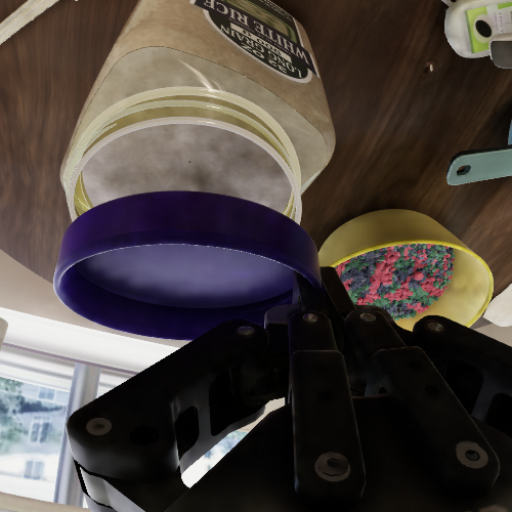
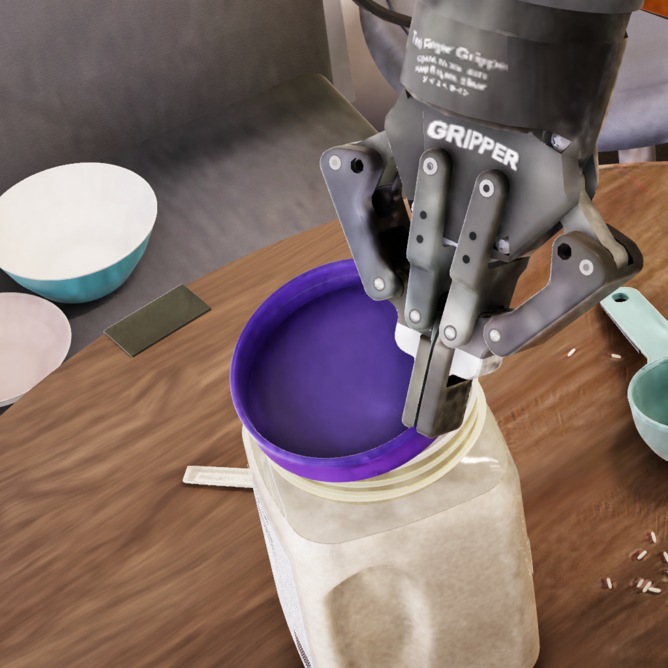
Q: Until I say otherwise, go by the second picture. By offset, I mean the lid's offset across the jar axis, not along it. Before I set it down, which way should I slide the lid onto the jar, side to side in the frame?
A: Right
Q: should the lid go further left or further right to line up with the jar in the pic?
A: further right
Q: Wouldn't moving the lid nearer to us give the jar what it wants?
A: No
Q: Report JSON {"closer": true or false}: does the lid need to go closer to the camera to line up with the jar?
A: {"closer": false}
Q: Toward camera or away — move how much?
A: 8 mm away from the camera.
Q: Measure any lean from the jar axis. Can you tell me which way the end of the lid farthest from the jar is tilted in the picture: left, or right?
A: Left
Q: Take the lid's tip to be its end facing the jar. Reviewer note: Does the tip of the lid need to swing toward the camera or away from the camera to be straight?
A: The tip needs to swing 10° toward the camera.
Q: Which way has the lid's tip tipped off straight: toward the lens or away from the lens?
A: Away from the lens, by 10°.
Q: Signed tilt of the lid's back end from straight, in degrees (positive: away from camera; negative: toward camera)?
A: -10°
